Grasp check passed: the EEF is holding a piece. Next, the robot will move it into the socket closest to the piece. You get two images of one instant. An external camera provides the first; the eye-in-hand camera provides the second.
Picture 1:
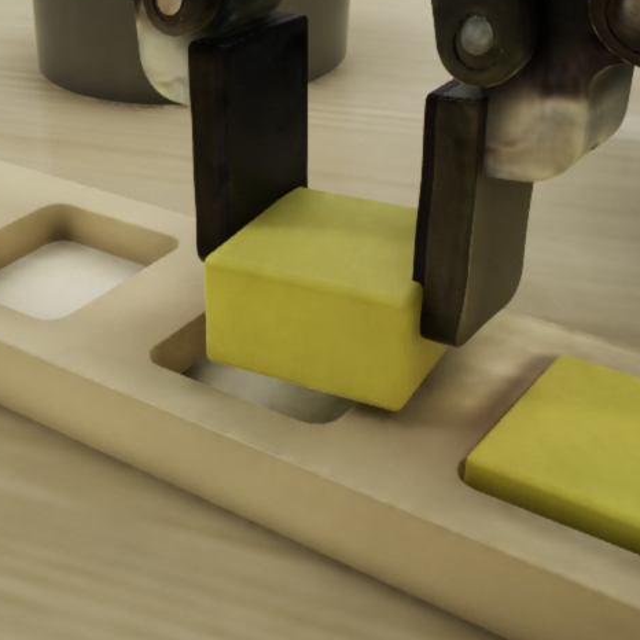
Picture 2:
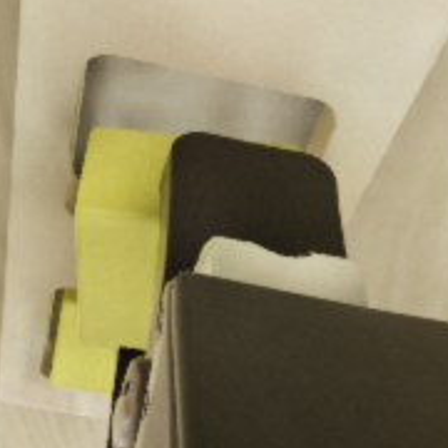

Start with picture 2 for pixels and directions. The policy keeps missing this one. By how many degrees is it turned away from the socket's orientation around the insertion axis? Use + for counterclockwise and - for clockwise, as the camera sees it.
7°
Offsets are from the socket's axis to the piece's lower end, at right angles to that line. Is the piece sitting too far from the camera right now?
Yes
